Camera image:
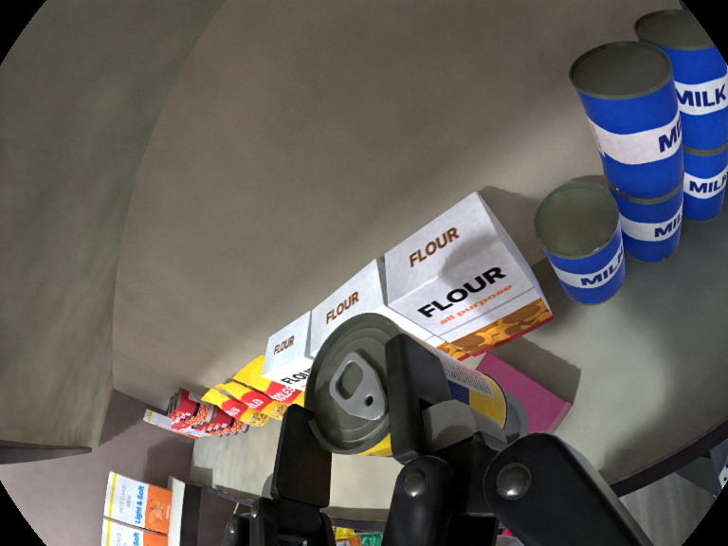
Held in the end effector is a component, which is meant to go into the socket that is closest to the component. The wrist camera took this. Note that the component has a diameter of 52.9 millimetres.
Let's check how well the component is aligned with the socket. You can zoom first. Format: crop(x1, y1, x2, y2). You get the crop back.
crop(330, 196, 680, 546)
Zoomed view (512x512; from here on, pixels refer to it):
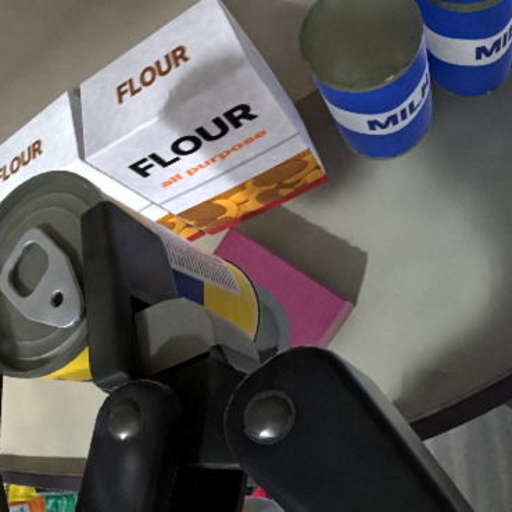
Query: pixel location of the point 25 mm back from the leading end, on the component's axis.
(168, 313)
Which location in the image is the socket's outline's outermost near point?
(277, 348)
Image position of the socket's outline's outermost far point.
(190, 334)
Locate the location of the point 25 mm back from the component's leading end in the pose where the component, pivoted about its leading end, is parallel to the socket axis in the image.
(167, 313)
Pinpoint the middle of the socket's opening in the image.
(232, 341)
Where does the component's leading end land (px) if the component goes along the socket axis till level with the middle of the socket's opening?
(258, 332)
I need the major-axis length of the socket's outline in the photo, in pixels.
98
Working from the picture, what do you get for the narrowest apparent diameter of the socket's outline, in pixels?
86
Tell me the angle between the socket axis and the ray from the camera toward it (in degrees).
23
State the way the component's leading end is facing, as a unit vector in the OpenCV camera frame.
[0.70, 0.48, 0.52]
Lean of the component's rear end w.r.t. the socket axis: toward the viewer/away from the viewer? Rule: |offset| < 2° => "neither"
neither
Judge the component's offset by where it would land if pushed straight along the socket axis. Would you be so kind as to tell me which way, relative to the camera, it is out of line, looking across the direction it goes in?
Toward the camera
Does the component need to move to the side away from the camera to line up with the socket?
Yes
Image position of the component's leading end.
(199, 321)
